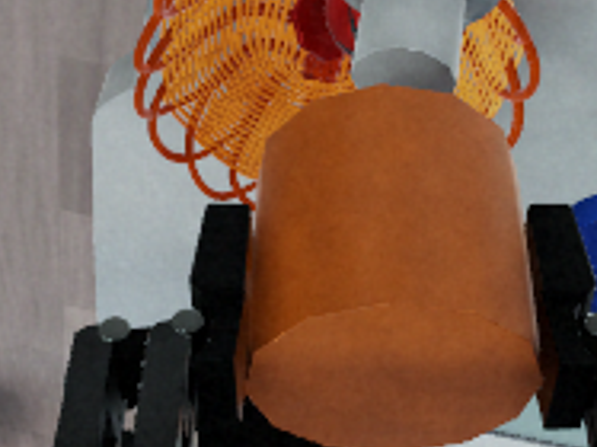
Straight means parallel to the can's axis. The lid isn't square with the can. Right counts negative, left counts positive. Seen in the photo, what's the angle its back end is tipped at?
-8°
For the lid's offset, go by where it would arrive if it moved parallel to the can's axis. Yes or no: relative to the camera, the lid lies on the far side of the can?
Yes
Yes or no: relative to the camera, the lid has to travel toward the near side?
Yes
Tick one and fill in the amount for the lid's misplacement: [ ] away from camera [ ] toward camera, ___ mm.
Away from camera, 3.5 mm
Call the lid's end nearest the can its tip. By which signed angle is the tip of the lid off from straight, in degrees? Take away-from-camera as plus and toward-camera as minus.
+11°
